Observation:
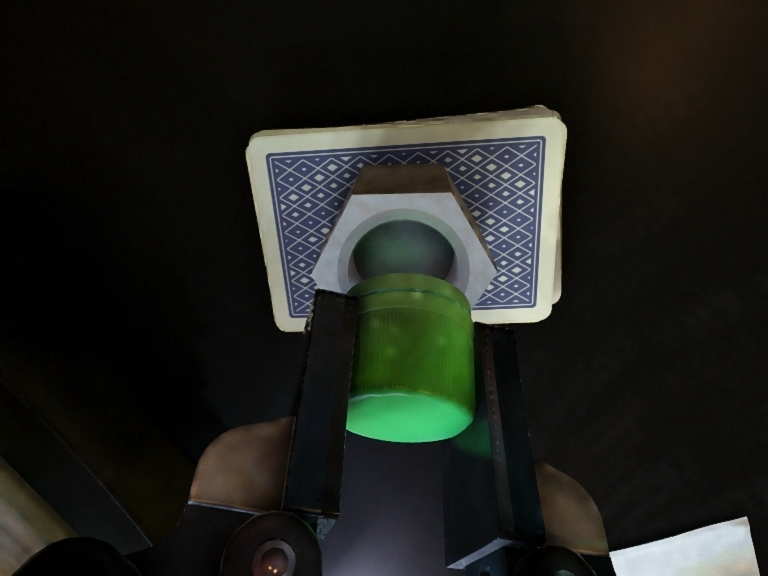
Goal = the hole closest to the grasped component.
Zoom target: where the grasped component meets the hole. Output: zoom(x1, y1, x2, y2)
zoom(210, 160, 520, 470)
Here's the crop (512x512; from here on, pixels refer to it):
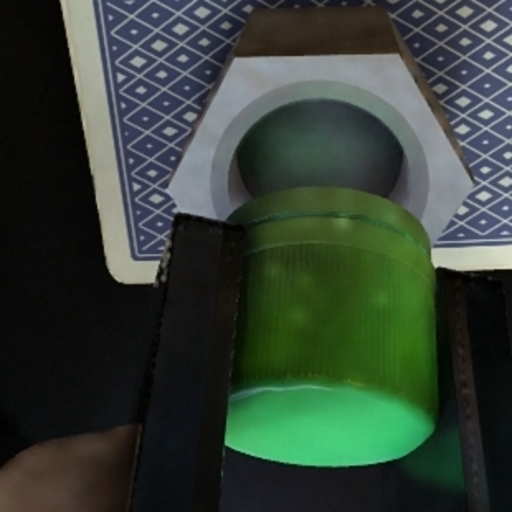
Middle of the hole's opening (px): (319, 187)
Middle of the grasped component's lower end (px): (323, 246)
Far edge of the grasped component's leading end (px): (324, 297)
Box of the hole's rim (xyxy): [227, 98, 410, 268]
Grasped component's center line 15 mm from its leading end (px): (319, 364)
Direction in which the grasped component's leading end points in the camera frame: [0.06, -0.83, 0.56]
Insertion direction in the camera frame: [0.04, -0.40, 0.92]
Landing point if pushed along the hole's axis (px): (323, 173)
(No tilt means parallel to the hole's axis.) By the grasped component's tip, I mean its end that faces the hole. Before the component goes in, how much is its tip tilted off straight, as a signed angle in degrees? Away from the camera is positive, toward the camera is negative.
-32°
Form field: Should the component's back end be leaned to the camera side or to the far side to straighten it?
The back end should be leaned 32° to the camera side.
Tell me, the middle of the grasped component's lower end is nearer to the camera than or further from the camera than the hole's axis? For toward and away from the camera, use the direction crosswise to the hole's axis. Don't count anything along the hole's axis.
Nearer
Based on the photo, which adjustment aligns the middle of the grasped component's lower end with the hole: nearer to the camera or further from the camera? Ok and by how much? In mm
2.1 mm further
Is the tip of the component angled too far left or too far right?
Too far right
